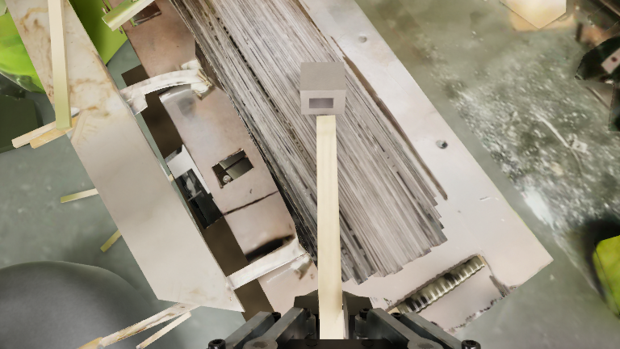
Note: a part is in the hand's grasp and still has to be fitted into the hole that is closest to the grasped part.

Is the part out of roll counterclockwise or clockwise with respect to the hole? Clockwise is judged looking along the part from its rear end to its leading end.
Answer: Counterclockwise

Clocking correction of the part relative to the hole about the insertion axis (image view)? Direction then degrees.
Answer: CW 7.2 deg
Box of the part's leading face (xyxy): [316, 114, 335, 120]
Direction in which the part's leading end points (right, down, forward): [0.00, -0.90, 0.43]
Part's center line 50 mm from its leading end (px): [326, 176]

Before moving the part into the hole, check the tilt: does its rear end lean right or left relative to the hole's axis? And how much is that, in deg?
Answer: Left, 0.7 deg
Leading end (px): [325, 117]

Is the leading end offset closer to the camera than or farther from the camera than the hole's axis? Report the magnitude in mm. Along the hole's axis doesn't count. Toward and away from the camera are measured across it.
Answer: Farther, 12 mm

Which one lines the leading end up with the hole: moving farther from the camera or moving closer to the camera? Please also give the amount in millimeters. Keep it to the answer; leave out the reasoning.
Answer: Closer, 12 mm
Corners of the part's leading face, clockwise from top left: [316, 116], [335, 114], [335, 119], [317, 120]

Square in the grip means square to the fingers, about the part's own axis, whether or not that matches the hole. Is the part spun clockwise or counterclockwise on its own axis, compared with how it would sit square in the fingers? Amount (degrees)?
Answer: Counterclockwise, 7.2 deg

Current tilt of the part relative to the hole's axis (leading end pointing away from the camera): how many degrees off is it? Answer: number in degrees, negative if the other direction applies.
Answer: -12.5

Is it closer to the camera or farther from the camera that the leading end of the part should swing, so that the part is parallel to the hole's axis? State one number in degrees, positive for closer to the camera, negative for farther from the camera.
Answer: -12.5
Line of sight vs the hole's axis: 41.0 deg
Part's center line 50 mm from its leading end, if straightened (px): [327, 168]
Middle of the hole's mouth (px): [321, 103]
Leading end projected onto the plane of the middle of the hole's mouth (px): [325, 115]
